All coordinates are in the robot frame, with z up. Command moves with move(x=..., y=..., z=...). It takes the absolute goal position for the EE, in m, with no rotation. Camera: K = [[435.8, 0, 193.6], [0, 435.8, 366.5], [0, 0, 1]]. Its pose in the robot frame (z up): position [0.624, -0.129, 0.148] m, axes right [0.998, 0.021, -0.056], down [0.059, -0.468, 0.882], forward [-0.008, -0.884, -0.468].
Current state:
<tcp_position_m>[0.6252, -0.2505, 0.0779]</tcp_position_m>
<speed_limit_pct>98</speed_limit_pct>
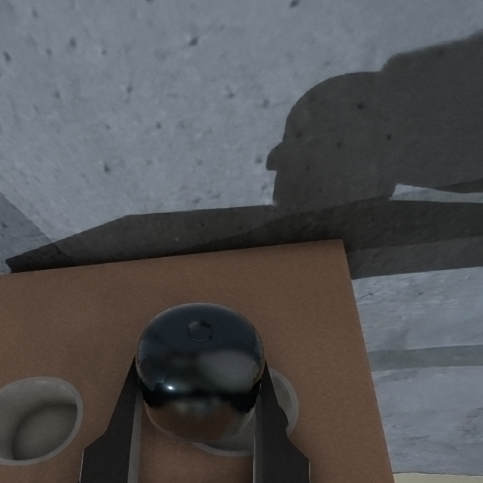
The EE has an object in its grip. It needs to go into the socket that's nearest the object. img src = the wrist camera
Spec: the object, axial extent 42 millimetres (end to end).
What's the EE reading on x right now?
0.6252 m
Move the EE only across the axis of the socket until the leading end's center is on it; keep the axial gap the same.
move(x=0.6369, y=-0.2484, z=0.0776)
